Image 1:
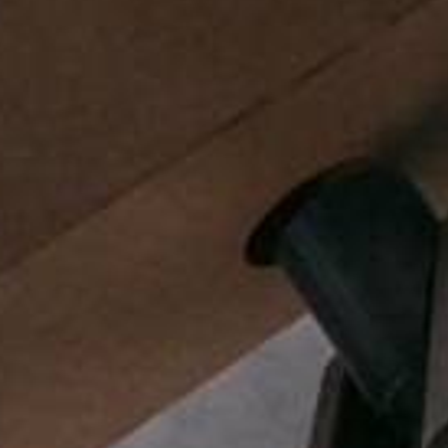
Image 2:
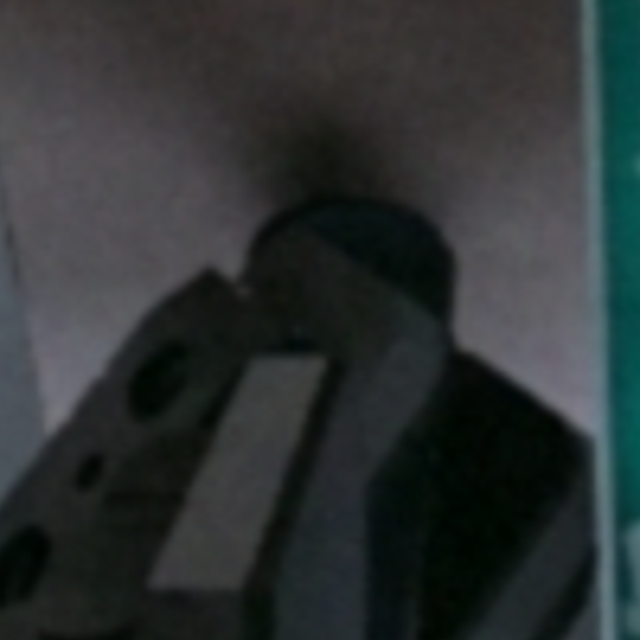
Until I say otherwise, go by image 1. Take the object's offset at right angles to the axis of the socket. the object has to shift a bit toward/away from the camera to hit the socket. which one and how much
toward, 1.5 mm

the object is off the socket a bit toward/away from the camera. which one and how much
away, 1.5 mm

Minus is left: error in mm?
1.8 mm

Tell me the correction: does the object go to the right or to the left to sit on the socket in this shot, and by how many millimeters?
To the left, 1.8 millimeters

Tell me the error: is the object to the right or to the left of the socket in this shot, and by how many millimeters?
To the right, 1.8 millimeters

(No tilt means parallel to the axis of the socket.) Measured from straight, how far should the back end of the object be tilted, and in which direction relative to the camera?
5.9°, away from the camera

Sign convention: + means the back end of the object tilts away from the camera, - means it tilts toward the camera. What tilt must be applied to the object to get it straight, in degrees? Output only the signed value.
+5.9

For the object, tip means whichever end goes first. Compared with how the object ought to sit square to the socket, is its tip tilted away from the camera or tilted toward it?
Away from the camera
